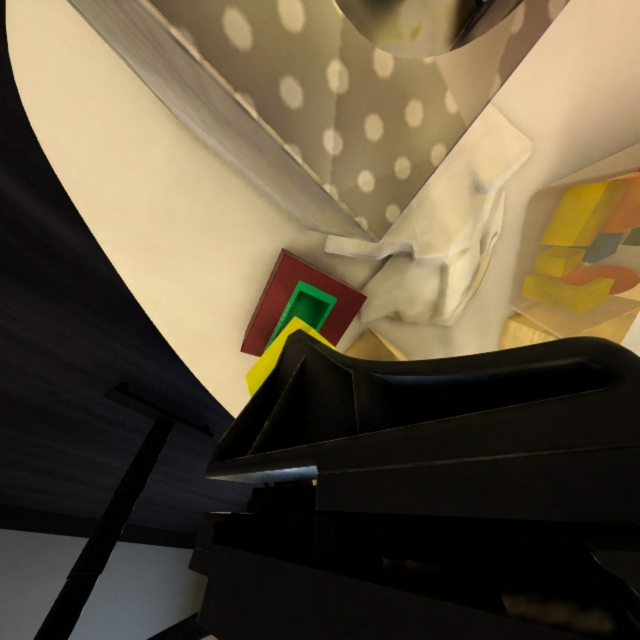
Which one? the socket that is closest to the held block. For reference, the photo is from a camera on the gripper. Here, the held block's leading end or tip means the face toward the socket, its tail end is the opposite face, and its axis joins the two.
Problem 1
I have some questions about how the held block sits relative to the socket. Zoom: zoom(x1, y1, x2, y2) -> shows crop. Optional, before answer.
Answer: zoom(230, 270, 380, 420)
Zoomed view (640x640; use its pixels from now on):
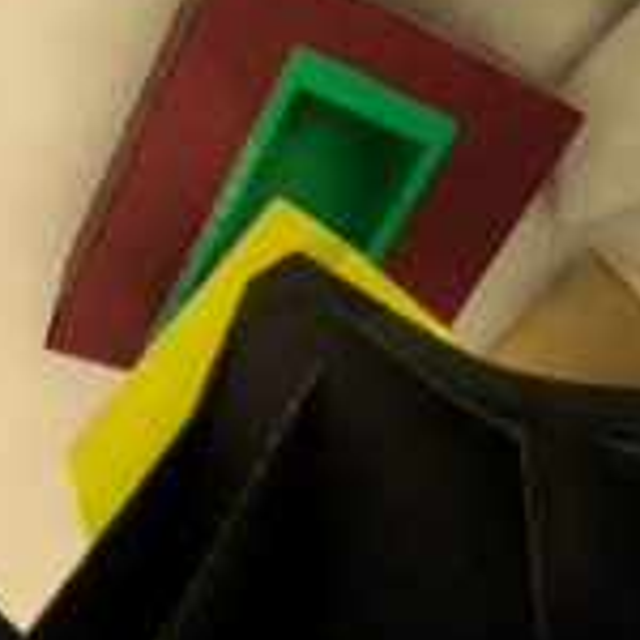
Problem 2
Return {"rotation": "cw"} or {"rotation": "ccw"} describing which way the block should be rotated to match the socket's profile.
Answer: {"rotation": "ccw"}
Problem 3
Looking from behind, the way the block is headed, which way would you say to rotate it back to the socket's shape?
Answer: Counterclockwise.
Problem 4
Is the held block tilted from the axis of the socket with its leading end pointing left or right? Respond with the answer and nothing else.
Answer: left
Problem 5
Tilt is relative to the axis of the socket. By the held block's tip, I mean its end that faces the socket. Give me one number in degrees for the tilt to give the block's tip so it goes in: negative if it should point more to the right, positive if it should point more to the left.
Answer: -17°
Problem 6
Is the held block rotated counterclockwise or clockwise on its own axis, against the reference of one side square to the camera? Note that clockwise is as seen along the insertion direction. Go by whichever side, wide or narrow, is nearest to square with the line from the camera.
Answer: counterclockwise
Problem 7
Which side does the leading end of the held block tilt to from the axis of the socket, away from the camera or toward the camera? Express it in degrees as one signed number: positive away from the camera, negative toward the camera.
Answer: 7
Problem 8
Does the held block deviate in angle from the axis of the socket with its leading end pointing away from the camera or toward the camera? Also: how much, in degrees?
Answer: 7° away
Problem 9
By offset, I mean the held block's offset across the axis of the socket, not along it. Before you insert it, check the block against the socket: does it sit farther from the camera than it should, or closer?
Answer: Farther
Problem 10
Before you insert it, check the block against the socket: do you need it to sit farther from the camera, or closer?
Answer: Closer
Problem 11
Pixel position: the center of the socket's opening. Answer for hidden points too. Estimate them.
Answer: (298, 237)
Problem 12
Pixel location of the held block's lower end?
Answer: (229, 359)
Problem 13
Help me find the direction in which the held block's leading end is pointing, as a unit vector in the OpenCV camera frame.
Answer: [-0.48, -0.28, 0.83]
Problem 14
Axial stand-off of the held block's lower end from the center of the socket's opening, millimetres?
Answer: 25.0 mm
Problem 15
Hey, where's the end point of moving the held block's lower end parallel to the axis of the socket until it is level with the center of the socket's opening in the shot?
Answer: (224, 288)
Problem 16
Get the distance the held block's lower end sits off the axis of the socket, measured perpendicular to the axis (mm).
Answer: 19.5
